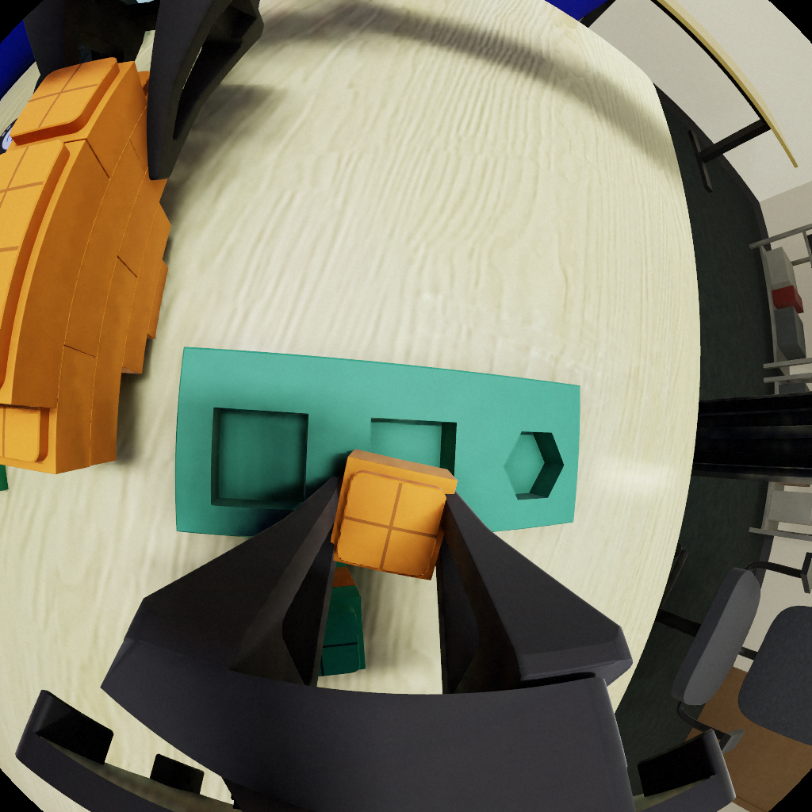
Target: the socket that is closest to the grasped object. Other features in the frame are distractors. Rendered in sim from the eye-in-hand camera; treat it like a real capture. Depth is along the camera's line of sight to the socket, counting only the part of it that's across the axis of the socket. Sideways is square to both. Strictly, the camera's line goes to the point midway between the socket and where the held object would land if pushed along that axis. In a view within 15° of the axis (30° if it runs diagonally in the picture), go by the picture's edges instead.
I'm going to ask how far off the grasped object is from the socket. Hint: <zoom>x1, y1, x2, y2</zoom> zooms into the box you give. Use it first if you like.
<zoom>230, 370, 520, 660</zoom>
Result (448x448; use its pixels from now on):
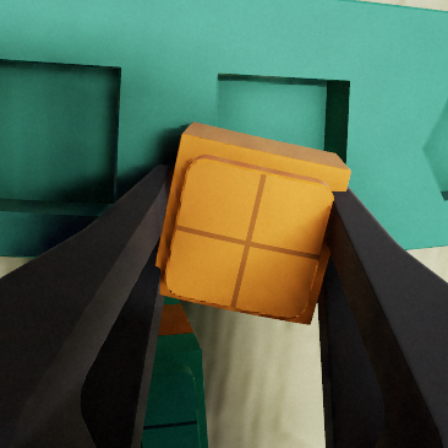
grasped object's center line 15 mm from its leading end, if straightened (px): [269, 224]

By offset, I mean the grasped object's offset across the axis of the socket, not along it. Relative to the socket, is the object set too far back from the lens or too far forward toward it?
Too far forward toward the lens, 3.3 mm.
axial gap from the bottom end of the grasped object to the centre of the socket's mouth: 7.5 mm
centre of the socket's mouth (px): [283, 147]
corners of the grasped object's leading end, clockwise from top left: [192, 121], [336, 153], [302, 288], [163, 259]
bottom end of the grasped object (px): [248, 208]
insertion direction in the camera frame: [-0.30, 0.05, 0.95]

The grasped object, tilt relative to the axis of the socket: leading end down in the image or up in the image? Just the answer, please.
up

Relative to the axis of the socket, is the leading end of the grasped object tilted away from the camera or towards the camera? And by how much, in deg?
12 degrees away

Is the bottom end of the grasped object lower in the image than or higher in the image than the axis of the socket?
lower

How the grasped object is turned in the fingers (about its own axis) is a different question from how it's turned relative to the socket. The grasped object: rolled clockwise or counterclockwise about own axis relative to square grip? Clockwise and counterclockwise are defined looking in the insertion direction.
clockwise

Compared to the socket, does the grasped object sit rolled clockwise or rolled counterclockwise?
clockwise

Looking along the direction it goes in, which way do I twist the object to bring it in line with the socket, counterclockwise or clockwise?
Twist it 10° counterclockwise.
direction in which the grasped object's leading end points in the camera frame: [-0.03, 0.00, 1.00]
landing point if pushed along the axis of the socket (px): [239, 202]
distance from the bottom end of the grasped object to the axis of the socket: 16.0 mm
